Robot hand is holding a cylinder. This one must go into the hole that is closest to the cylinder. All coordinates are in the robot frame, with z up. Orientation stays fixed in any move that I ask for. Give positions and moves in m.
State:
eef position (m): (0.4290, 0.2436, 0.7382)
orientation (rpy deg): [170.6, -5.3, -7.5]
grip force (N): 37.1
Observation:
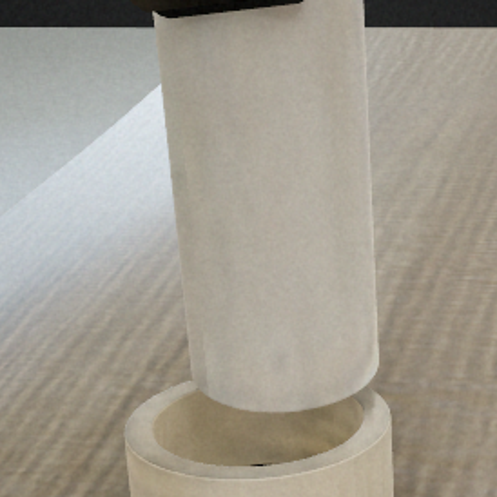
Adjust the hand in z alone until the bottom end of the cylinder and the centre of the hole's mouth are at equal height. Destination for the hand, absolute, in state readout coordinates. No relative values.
(0.4290, 0.2436, 0.7331)
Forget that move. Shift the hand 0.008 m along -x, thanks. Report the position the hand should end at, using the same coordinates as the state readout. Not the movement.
(0.4210, 0.2436, 0.7382)
